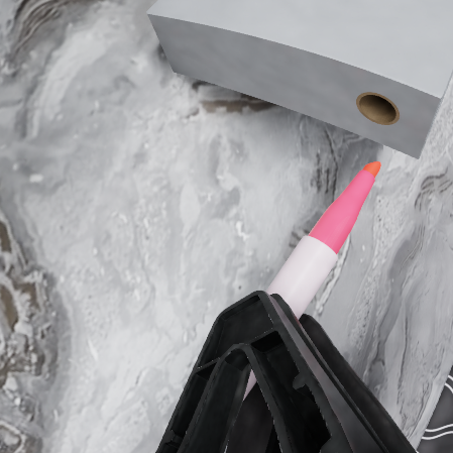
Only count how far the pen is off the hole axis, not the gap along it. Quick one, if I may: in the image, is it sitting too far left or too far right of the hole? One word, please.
right
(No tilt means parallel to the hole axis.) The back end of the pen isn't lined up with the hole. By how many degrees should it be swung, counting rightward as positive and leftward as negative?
+5.8°
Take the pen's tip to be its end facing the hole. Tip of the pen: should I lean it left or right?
Left.
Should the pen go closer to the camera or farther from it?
Closer
